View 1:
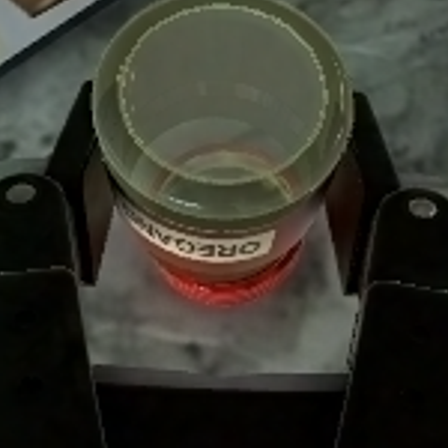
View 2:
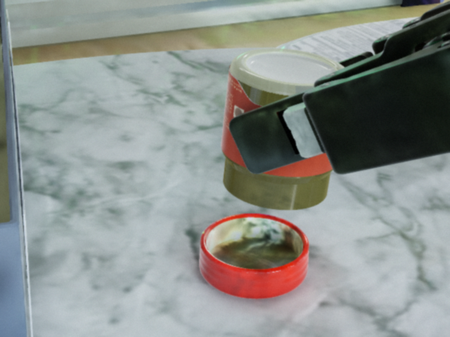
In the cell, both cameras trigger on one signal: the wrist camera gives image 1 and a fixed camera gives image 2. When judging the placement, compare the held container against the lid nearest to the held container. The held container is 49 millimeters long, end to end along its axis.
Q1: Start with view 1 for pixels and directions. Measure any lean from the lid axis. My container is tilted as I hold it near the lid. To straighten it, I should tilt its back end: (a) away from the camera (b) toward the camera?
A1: a
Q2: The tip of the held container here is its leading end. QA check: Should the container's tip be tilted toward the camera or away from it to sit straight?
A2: The tip should be tilted 3° toward the camera.
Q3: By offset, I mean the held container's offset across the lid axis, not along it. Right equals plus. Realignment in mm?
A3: 1.5 mm
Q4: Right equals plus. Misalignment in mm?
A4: -1.5 mm
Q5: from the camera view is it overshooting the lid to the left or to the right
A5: to the left
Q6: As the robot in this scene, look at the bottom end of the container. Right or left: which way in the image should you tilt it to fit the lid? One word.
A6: right
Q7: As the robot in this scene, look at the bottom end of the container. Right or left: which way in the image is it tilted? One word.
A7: left
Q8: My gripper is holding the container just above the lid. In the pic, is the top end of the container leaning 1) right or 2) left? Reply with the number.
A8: 1
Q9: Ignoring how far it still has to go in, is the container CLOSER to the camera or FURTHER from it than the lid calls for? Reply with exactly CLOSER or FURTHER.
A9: CLOSER
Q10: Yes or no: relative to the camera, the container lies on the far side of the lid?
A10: No
